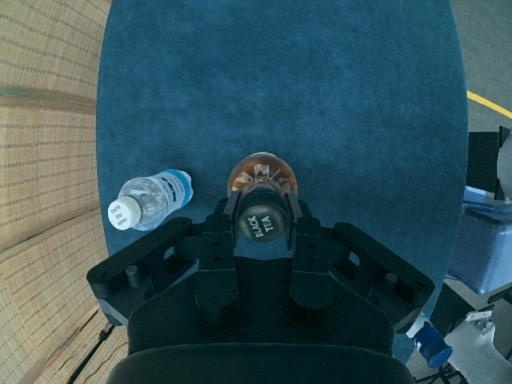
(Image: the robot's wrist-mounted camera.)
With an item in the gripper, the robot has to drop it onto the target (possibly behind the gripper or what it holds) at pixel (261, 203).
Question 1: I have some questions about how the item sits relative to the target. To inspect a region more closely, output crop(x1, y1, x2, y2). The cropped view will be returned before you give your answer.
crop(240, 150, 340, 250)
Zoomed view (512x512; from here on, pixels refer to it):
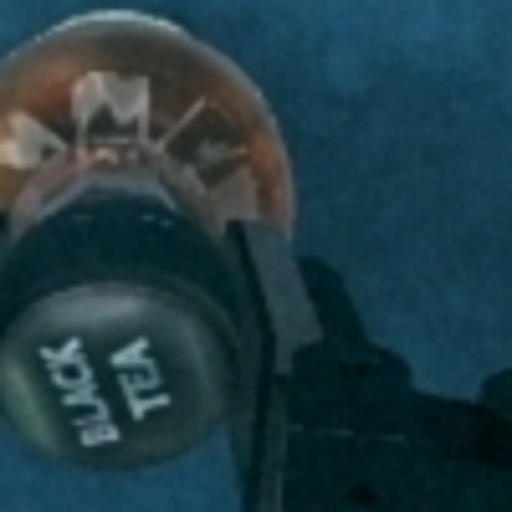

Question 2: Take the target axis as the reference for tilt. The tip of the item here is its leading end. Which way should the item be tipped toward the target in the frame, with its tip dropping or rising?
dropping

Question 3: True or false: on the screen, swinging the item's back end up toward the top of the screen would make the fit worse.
False

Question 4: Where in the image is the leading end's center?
(116, 300)

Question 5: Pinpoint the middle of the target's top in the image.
(112, 275)

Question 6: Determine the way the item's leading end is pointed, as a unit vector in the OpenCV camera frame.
[0.03, -0.53, 0.85]

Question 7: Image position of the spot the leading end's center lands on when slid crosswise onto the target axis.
(111, 299)

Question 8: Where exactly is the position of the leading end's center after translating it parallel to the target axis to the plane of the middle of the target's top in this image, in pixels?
(116, 276)

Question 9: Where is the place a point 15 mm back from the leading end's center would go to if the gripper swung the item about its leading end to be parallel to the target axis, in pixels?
(115, 334)

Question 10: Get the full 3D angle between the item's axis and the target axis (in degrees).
21°
